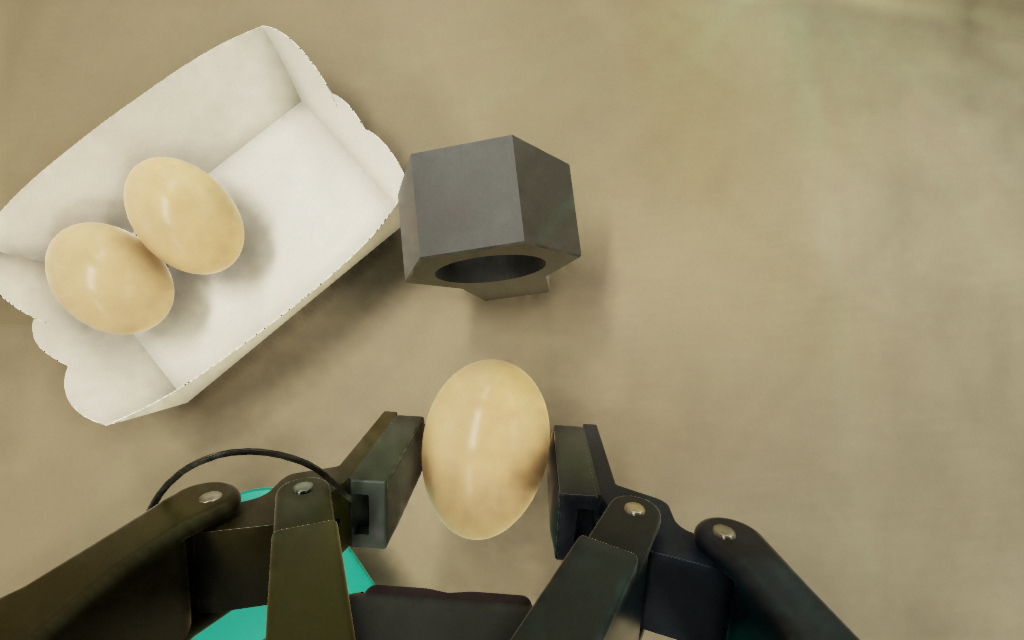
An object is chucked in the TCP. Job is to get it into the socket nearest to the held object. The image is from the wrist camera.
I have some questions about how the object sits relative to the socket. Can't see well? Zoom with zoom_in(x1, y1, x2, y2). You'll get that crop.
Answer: zoom_in(250, 180, 710, 640)
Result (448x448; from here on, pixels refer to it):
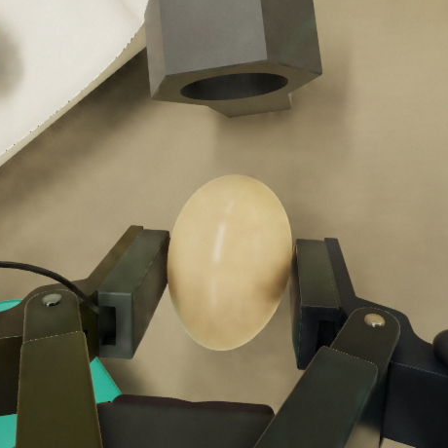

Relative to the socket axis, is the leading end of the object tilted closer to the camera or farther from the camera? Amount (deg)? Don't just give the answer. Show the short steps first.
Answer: If it were straight, the object would be seen about 88° from end-on
It's seen about 96° from end-on
Its rear end leans 96 - 88 = 8° farther from the camera, so its leading end points closer to the camera
Answer: closer, 8°

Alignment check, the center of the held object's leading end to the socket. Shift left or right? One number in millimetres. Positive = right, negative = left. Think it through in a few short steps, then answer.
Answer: Leading end at [242, 175], socket at [234, 88]
Gap along the axis ≈ 33.9 mm
Pushed straight in, it lands at [232, 79]
Its miss has a component of 1.5 px left
Scale that way ≈ 2.73 px/mm
Offset = 1.5 / 2.73 = 0.5 mm
Answer: 0.5

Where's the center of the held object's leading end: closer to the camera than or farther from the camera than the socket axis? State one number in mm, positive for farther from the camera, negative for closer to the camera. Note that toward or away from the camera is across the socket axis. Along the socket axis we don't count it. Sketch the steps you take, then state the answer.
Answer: Leading end at [242, 175], socket at [234, 88]
Gap along the axis ≈ 33.9 mm
Pushed straight in, it lands at [232, 79]
Its miss has a component of 8.5 px closer to the camera
Scale that way ≈ 0.65 px/mm
Offset = 8.5 / 0.65 = 13.1 mm
Answer: -13.1

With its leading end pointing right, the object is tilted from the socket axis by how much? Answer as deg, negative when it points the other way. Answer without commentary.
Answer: 15

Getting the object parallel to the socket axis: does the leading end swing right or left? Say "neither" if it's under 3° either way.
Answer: left
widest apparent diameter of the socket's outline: 108 px
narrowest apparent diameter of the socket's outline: 25 px
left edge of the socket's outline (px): [180, 93]
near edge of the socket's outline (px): [233, 73]
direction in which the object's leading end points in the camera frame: [0.15, -0.99, -0.02]
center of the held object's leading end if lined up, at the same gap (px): [244, 176]
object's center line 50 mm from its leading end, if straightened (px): [258, 326]
